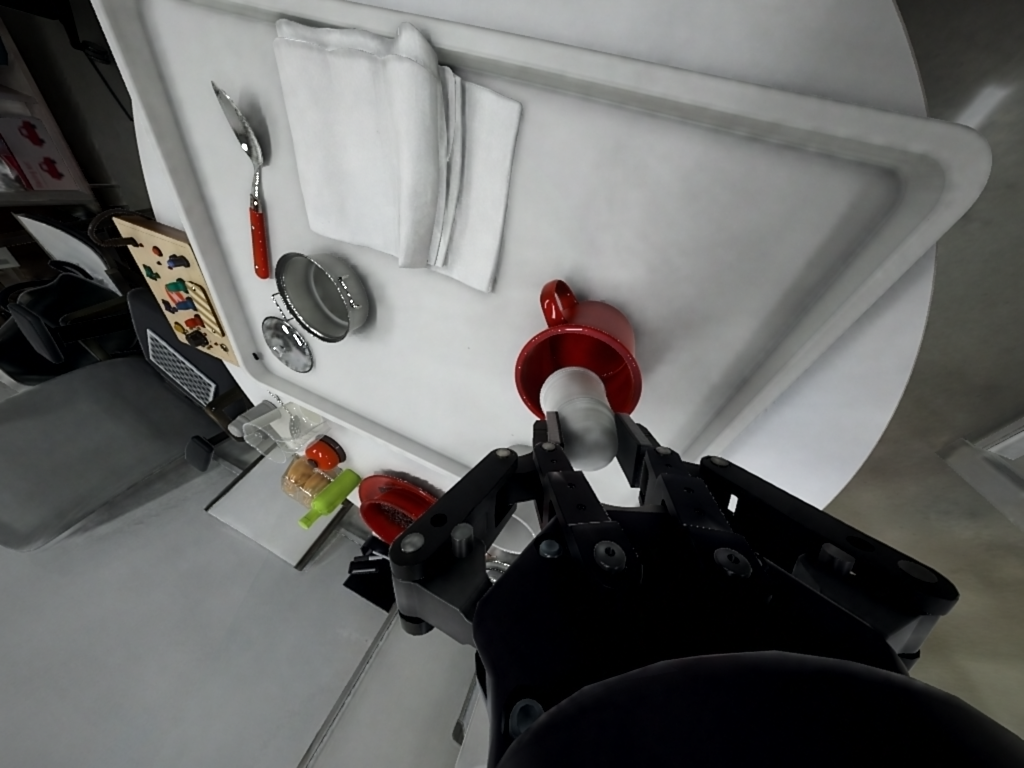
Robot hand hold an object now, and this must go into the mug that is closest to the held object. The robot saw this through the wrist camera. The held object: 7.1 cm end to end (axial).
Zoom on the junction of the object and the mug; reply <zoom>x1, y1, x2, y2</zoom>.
<zoom>450, 260, 680, 490</zoom>
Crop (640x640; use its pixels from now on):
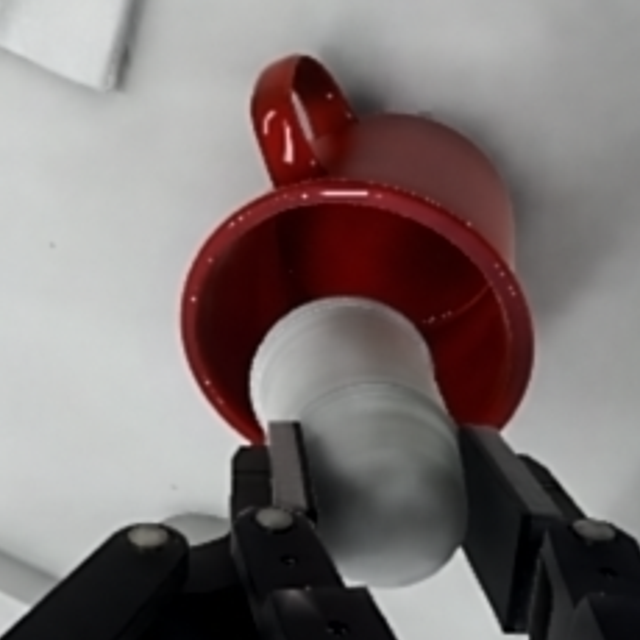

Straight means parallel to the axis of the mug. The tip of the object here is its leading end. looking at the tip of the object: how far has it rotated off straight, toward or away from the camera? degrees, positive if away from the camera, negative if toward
+18°

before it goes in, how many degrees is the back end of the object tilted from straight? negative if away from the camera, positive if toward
+18°

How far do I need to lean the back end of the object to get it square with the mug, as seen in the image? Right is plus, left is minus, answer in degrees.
-14°

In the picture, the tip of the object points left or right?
left

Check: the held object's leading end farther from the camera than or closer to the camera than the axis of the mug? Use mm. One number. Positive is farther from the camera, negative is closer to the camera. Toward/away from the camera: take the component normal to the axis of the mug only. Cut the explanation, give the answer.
3.0

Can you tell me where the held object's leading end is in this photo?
(340, 382)

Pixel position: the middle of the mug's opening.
(343, 350)

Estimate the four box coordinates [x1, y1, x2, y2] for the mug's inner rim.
[195, 203, 513, 472]

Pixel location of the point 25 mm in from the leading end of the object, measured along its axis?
(355, 422)

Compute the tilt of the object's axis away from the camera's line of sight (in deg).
23

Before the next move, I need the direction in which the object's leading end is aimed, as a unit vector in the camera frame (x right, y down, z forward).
[0.06, -0.32, 0.95]

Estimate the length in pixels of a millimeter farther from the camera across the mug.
3.2

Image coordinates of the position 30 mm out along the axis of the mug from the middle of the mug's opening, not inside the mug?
(319, 416)

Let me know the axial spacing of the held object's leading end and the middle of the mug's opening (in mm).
9.8

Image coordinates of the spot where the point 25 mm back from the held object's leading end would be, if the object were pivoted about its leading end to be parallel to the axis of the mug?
(319, 441)

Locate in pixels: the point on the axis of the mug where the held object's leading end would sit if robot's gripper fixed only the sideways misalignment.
(336, 370)

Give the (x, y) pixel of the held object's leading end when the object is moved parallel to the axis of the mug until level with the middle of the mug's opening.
(347, 362)
